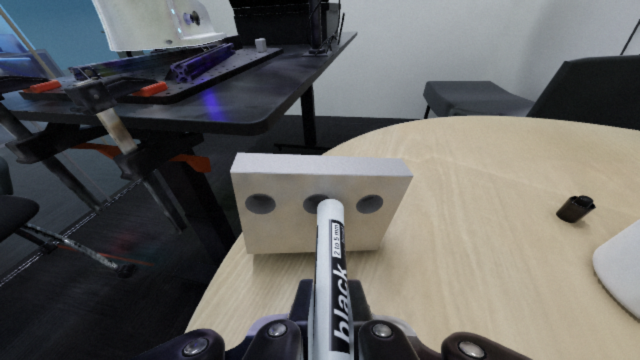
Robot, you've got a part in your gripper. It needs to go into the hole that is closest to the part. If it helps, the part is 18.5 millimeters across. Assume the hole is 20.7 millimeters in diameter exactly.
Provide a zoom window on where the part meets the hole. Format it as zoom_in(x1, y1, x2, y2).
zoom_in(270, 160, 400, 290)
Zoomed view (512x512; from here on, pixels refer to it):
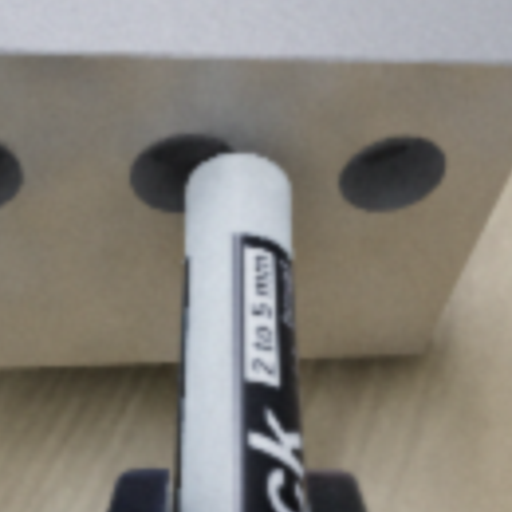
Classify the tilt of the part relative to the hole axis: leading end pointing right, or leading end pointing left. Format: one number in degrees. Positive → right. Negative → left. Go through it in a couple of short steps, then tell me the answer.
Leading end at (238, 188)
50 mm back along its center line: (239, 465)
If it were straight, that would be at (290, 465)
The difference has a component of 50.4 px left
At about 7.54 px/mm, that's 50.4 / 7.54 = 6.7 mm
Its rear end leans asin(6.7 / 50) = 8° that way, so its leading end points right
Answer: 8
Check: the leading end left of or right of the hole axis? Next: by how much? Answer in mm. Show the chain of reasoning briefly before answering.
Leading end at (238, 188), hole at (186, 175)
Gap along the axis ≈ 4.6 mm
Pushed straight in, it lands at (234, 170)
Its miss has a component of 48.7 px right
Scale that way ≈ 5.43 px/mm
Offset = 48.7 / 5.43 = 9.0 mm
Answer: right, 9.0 mm
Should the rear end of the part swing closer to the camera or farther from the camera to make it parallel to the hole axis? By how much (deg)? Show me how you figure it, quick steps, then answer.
If it were straight, the part would be seen about 48° from end-on
It's seen about 47° from end-on
Its rear end leans 48 - 47 = 1° closer to the camera, so its leading end points farther from the camera
Answer: farther, 1 degree
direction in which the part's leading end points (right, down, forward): [0.04, -0.63, 0.78]
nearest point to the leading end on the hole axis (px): (188, 193)
